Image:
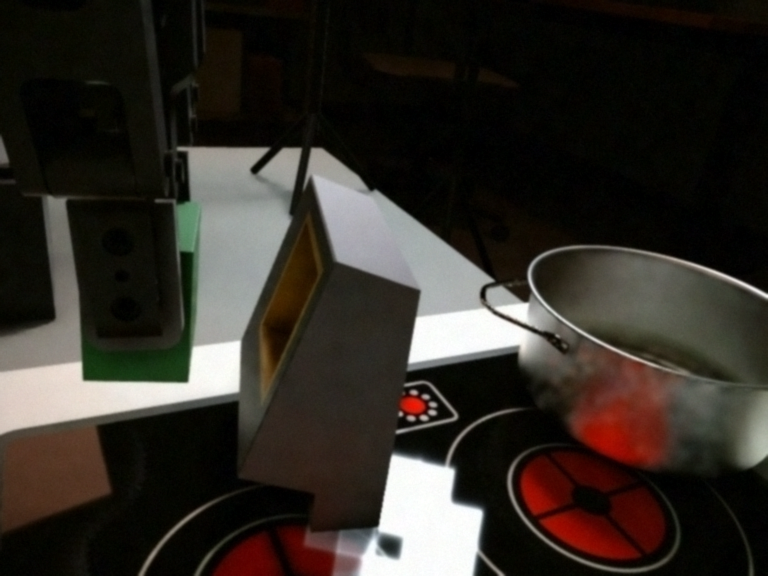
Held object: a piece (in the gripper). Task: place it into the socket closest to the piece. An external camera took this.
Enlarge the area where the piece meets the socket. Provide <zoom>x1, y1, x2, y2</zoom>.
<zoom>90, 170, 450, 530</zoom>
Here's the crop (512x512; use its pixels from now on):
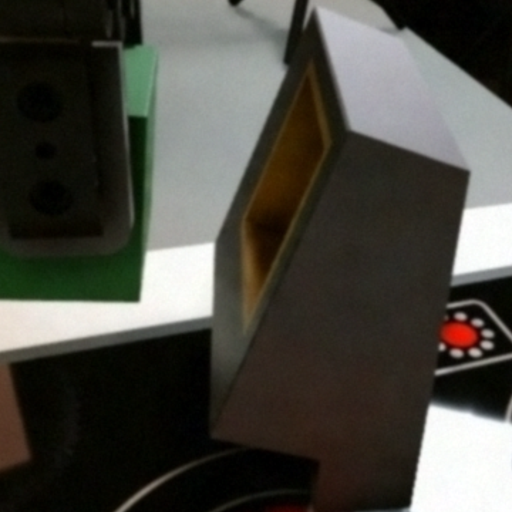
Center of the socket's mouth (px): (279,189)
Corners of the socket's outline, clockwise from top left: (308,72), (324,149), (248,319), (244,219)
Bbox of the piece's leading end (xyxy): [140, 46, 158, 303]
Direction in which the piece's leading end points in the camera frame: [0.97, 0.06, 0.25]
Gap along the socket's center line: 27.5 mm
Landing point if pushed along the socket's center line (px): (281,208)
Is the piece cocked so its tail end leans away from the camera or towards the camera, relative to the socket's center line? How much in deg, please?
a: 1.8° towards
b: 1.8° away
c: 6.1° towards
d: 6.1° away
d
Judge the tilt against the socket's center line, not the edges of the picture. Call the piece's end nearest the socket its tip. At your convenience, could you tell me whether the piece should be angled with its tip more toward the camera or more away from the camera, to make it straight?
Away
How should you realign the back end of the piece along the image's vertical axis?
Tilt it up
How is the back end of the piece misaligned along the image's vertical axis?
Tilted down
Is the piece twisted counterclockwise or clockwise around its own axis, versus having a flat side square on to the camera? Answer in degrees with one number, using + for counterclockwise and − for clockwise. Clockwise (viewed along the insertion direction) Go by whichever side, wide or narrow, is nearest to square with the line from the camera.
-26.1
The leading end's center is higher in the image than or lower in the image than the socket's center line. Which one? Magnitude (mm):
Lower, 3.8 mm
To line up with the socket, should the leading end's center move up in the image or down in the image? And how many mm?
Up, 3.8 mm
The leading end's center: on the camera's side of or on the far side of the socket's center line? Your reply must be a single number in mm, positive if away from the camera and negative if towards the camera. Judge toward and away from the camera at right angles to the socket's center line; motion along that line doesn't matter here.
-7.7
